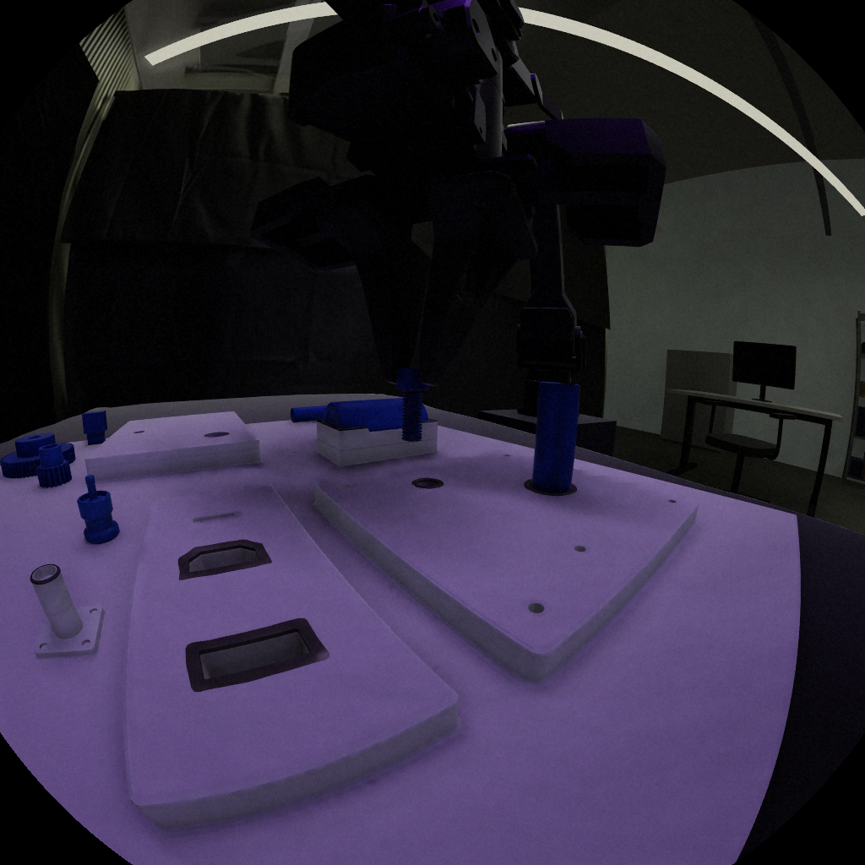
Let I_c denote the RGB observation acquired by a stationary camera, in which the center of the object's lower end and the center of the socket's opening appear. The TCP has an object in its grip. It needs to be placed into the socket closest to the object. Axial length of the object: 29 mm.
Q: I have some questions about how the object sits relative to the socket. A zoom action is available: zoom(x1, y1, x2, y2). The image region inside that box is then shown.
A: zoom(310, 350, 490, 530)
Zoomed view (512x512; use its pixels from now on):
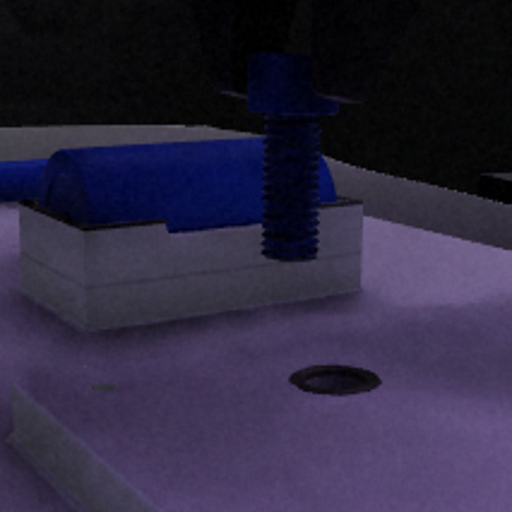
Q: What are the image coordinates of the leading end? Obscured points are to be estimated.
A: [289, 257]
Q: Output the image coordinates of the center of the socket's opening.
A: [335, 379]
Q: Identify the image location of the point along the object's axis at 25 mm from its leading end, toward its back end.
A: [296, 79]
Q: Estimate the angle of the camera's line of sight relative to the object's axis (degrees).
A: 79°
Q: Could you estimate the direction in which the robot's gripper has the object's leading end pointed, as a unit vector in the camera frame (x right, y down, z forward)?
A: [-0.05, 0.98, 0.17]
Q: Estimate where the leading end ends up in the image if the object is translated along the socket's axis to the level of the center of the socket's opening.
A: [288, 363]
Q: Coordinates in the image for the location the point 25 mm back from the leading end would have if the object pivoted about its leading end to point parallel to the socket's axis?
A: [292, 79]
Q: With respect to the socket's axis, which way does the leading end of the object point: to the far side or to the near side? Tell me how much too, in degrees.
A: Near side, 1°
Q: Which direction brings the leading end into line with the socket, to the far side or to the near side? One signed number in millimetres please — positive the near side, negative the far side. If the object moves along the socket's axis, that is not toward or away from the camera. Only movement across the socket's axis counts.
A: 7
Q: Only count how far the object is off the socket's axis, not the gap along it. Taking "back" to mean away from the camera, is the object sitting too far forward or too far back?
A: too far back
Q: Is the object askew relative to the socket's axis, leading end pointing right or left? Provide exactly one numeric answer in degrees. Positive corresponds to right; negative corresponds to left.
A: -1
